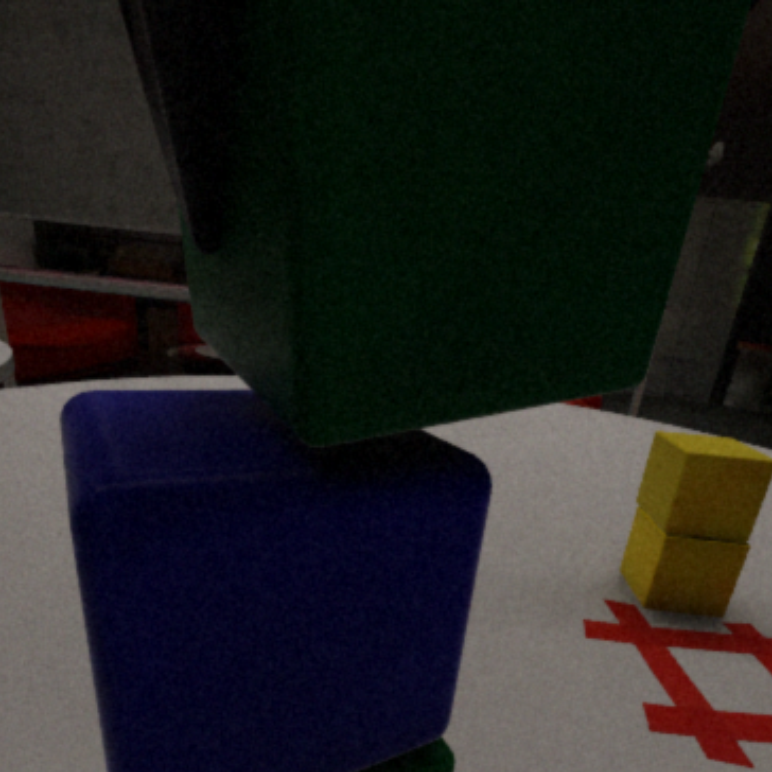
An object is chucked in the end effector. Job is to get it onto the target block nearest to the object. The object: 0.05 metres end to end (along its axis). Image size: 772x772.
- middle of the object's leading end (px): (400, 363)
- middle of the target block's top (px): (263, 418)
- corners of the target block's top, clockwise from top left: (69, 386), (343, 385), (491, 455), (86, 491)
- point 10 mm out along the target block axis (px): (263, 345)
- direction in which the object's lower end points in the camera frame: [-0.04, 0.86, 0.51]
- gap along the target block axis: 8.6 mm
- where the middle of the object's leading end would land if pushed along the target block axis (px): (395, 419)
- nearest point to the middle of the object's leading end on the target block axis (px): (263, 356)
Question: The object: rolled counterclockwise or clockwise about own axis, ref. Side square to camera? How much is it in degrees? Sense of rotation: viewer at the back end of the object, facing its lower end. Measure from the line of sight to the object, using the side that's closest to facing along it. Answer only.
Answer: counterclockwise, 30.4°
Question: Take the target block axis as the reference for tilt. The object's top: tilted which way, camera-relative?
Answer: Toward the camera.
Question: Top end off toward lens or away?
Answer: toward
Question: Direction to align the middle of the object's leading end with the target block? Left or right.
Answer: left
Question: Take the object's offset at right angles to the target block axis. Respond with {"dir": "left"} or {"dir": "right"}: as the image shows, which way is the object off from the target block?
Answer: {"dir": "right"}
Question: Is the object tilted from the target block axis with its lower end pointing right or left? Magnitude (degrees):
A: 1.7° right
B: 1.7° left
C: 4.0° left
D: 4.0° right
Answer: D
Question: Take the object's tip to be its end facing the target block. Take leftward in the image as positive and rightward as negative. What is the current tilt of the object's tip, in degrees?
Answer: -4.0°
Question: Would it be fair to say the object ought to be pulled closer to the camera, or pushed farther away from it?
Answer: pulled
